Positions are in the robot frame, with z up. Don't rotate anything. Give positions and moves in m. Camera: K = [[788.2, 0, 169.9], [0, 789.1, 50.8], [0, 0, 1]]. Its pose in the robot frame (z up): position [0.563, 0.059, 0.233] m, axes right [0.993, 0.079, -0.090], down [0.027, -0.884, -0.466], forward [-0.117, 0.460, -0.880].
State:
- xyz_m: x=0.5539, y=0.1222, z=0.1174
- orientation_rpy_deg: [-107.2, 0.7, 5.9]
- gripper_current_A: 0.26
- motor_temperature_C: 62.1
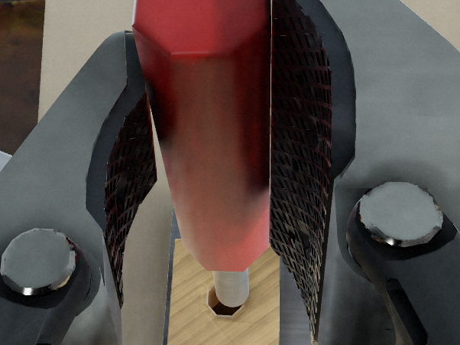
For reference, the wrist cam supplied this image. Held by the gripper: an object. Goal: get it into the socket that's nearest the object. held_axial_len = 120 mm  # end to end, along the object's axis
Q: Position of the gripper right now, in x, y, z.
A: x=0.5539, y=0.1222, z=0.1174

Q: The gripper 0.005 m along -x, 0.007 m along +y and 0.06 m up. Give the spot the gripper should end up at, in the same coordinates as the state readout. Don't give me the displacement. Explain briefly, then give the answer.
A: Now at x=0.5539, y=0.1222, z=0.1174
Move by x=-0.0050, y=0.0070, z=0.0600
x: 0.5539 - 0.0050 = 0.5489
y: 0.1222 + 0.0070 = 0.1292
z: 0.1174 + 0.0600 = 0.1774
Answer: x=0.5489, y=0.1292, z=0.1774
